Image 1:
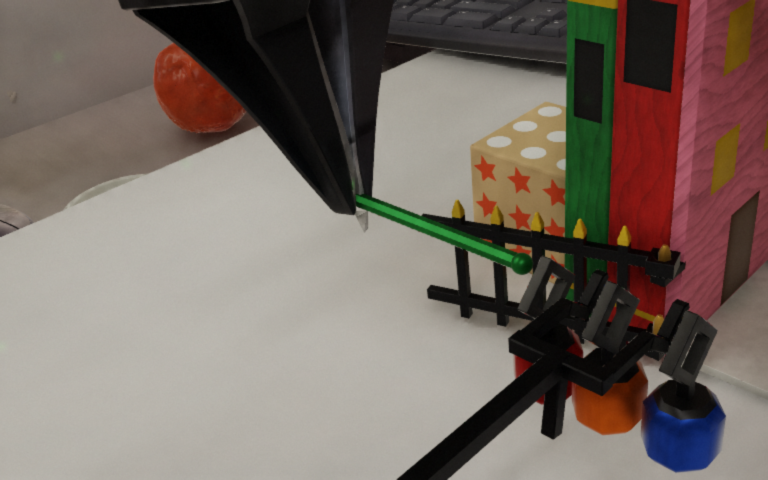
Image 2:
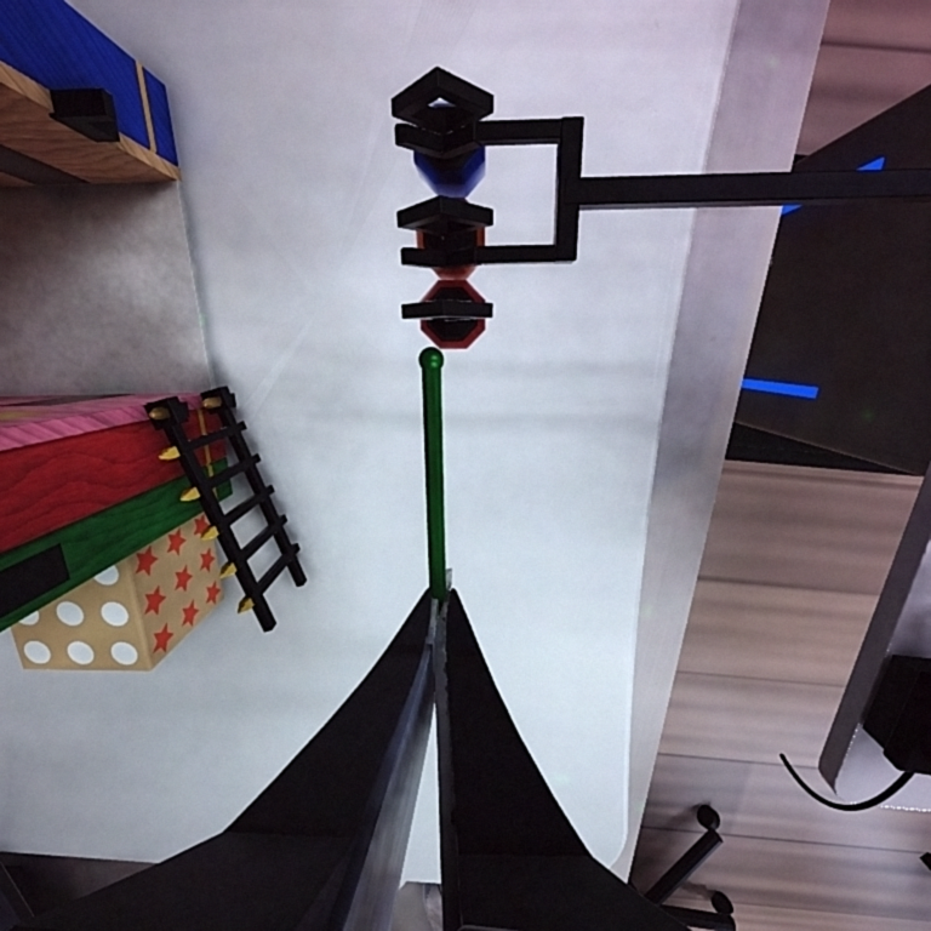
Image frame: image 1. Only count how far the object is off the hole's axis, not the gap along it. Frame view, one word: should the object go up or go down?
down
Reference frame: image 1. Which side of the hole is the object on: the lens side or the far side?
the far side
